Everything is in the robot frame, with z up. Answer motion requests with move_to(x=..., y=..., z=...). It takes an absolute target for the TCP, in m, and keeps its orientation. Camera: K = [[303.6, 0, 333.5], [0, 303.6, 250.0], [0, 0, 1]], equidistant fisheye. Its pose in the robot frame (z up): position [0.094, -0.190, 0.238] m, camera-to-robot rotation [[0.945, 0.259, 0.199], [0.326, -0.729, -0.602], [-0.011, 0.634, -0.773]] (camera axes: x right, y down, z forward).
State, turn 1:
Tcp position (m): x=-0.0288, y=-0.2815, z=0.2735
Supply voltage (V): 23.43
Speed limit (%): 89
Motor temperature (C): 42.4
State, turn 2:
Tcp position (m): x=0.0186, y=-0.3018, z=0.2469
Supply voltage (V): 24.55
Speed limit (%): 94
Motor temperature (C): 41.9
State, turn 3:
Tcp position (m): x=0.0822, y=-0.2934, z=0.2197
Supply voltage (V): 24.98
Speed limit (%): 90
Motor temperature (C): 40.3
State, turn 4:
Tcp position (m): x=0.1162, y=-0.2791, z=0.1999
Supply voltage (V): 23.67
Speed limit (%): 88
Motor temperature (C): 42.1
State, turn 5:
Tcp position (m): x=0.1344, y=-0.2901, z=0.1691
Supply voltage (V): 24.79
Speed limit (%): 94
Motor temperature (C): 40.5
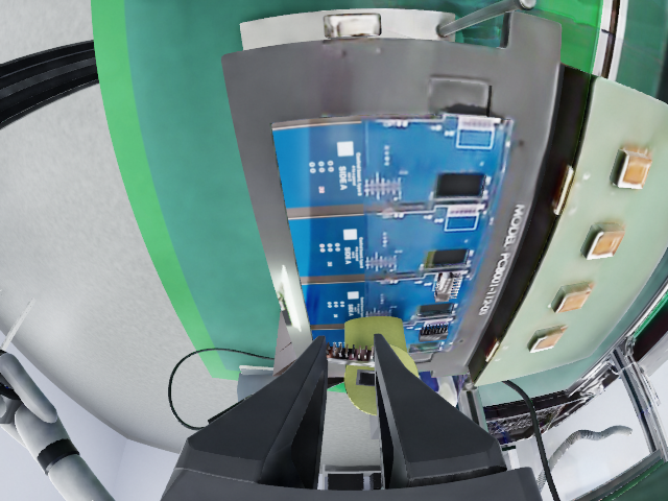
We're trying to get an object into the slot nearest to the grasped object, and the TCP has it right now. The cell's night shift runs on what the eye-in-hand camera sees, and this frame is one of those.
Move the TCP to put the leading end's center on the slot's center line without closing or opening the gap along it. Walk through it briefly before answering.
Now at x=0.1344, y=-0.2901, z=0.1691
Move by x=0.0152, y=0.0039, z=0.0061
x: 0.1344 + 0.0152 = 0.1496
y: -0.2901 + 0.0039 = -0.2862
z: 0.1691 + 0.0061 = 0.1752
Answer: move_to(x=0.1496, y=-0.2862, z=0.1752)

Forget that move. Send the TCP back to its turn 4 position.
move_to(x=0.1162, y=-0.2791, z=0.1999)

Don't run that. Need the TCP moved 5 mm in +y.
move_to(x=0.1344, y=-0.2851, z=0.1691)
